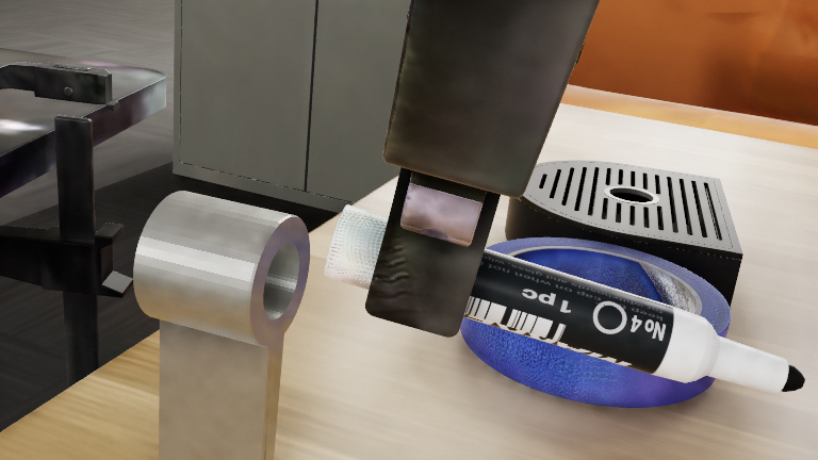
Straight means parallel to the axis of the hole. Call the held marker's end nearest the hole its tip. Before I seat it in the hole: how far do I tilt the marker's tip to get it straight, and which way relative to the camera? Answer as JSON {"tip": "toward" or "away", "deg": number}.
{"tip": "away", "deg": 15}

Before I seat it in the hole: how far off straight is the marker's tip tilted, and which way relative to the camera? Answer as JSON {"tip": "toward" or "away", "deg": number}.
{"tip": "toward", "deg": 15}

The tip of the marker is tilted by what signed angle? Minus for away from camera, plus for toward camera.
+15°

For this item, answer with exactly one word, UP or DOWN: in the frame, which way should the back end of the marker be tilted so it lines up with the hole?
UP

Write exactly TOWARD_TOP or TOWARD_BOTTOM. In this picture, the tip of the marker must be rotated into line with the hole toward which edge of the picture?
TOWARD_BOTTOM

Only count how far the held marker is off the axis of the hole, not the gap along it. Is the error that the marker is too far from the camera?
No

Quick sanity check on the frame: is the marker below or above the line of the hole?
Above

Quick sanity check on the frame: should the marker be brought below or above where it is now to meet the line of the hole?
Below
